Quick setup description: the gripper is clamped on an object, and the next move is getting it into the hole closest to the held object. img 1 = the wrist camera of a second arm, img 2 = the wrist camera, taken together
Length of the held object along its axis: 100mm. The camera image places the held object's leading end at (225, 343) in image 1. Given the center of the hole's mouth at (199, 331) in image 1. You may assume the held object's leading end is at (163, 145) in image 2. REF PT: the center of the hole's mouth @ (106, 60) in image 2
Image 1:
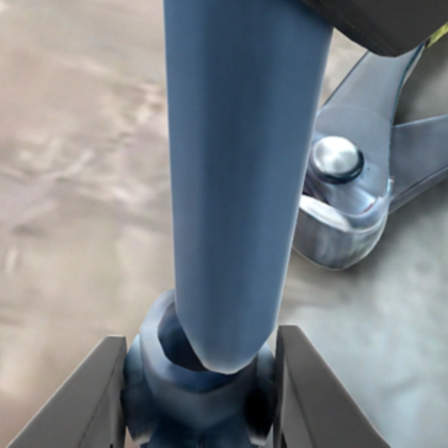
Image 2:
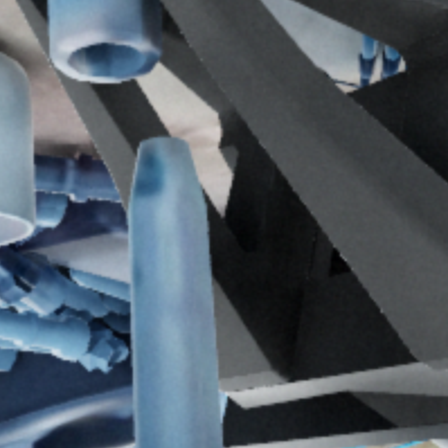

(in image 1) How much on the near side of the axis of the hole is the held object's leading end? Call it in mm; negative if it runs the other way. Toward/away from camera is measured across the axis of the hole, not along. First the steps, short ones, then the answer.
Image 1: leading end at (225, 343), hole at (199, 331)
Image 2: leading end at (163, 145), hole at (106, 60)
Let g be the gap along the axis, d the offset away from image 1's camera, and s the offset to the right in image 1
s ≈ 3.0 mm
In image 1 it looks -1.3 mm out along the axis: 0.43 g + 0.9 d - 0.03 s = -1.3
In image 2 it looks 11.6 mm out along the axis: 0.9 g - 0.29 d - 0.33 s = 11.6
Solving: g = 11.7 mm, d = -7.0 mm
=> 7.0
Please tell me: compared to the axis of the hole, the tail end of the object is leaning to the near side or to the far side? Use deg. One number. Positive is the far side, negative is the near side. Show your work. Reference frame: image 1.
If it were straight, the object would be seen about 25° from end-on
It's seen about 25° from end-on
Its tail end leans 25 - 25 = 0°
=> 0
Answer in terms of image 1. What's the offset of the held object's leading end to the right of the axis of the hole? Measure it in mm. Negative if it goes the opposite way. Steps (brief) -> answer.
Leading end at (225, 343), hole at (199, 331)
Gap along the axis ≈ 11.7 mm
Pushed straight in, it lands at (222, 386)
Its miss has a component of 24.4 px right
Scale that way ≈ 8.16 px/mm
Offset = 24.4 / 8.16 = 3.0 mm
=> 3.0
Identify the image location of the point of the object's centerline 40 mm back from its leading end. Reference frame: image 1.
(244, 84)
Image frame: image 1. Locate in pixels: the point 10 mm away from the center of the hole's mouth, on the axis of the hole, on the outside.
(200, 293)
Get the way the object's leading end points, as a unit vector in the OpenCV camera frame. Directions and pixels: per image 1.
[-0.02, 0.64, 0.77]
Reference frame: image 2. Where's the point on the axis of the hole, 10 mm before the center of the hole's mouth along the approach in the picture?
(109, 129)
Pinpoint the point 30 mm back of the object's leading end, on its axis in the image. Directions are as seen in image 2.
(175, 370)
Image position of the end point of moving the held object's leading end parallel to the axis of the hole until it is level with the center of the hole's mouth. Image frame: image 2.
(158, 66)
